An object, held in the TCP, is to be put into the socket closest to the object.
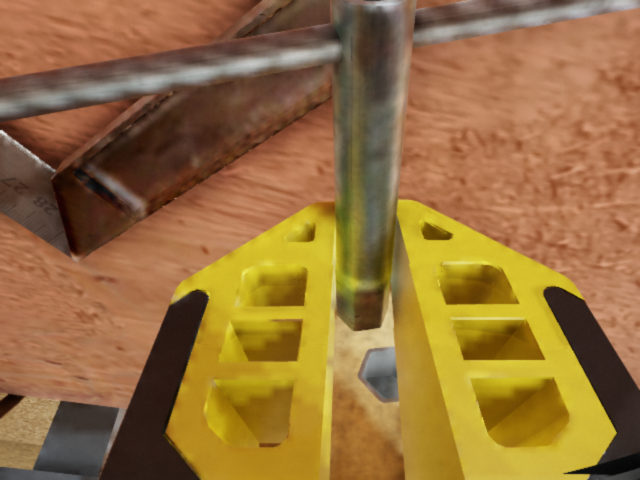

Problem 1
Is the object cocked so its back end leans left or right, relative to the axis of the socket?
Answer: left
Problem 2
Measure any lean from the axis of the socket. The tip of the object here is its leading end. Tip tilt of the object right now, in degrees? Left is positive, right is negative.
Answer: -4°
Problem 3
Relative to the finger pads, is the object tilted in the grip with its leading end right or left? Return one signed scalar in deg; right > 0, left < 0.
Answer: 0
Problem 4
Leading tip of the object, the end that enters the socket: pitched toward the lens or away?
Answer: Away
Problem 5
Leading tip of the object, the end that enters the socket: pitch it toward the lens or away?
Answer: Toward the lens
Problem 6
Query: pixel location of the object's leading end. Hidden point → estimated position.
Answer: (362, 311)
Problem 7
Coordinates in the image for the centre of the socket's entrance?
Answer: (391, 373)
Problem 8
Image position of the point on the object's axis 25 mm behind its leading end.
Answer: (364, 237)
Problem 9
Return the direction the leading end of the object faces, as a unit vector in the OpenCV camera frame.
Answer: [0.04, 0.69, 0.72]
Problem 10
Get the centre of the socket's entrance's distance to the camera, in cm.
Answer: 14.6 cm
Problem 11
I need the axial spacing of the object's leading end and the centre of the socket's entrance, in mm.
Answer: 26.0
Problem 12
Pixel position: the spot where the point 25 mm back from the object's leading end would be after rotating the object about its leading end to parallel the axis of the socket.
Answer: (374, 234)
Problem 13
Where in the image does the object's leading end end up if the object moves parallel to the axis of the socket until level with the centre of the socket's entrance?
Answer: (352, 370)
